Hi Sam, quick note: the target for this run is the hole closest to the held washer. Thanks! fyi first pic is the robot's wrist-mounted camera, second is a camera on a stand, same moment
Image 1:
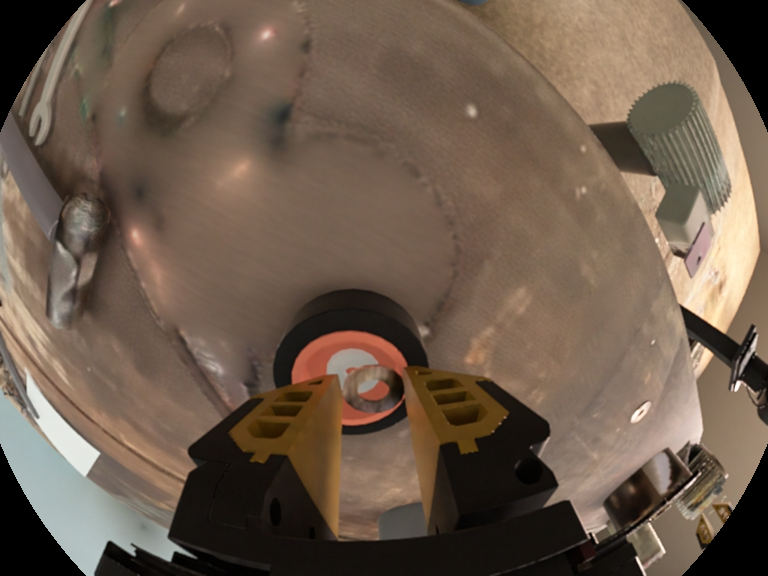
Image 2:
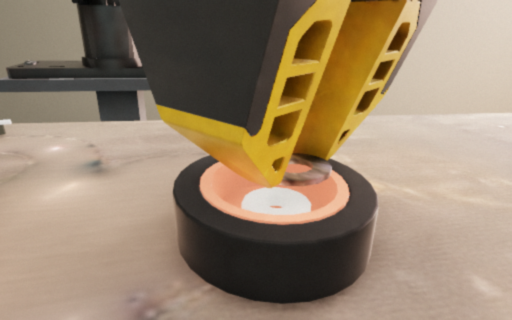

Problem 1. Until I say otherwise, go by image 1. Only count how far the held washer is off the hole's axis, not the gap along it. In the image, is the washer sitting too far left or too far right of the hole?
Right
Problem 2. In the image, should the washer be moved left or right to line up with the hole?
Left
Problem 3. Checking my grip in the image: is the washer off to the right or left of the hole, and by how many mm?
Right, 9.6 mm
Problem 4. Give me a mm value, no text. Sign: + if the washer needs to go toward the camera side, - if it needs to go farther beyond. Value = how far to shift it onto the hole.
0.7
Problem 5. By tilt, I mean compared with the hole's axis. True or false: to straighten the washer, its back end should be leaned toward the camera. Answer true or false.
false
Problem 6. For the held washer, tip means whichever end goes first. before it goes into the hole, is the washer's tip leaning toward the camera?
no
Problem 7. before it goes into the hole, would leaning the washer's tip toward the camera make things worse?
no
